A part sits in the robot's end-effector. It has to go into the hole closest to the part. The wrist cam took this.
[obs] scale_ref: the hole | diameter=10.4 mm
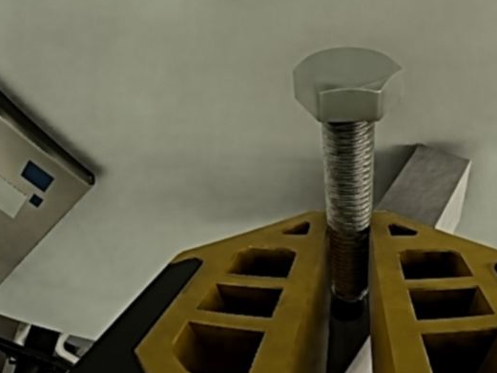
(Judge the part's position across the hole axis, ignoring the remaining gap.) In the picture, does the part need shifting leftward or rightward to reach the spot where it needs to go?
It needs shifting leftward.
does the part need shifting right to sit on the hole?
no
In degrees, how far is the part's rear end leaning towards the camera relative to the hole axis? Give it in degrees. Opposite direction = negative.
-7
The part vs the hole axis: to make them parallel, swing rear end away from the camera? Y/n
no
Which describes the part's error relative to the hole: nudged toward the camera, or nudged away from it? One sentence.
It's nudged away from the camera.
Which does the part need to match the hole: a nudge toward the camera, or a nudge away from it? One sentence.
It needs a nudge toward the camera.
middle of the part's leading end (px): x=350, y=289
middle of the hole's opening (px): x=346, y=303
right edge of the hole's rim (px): x=365, y=299
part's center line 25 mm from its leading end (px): x=349, y=223
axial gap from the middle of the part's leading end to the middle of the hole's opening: 4.6 mm
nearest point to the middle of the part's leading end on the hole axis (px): x=344, y=296
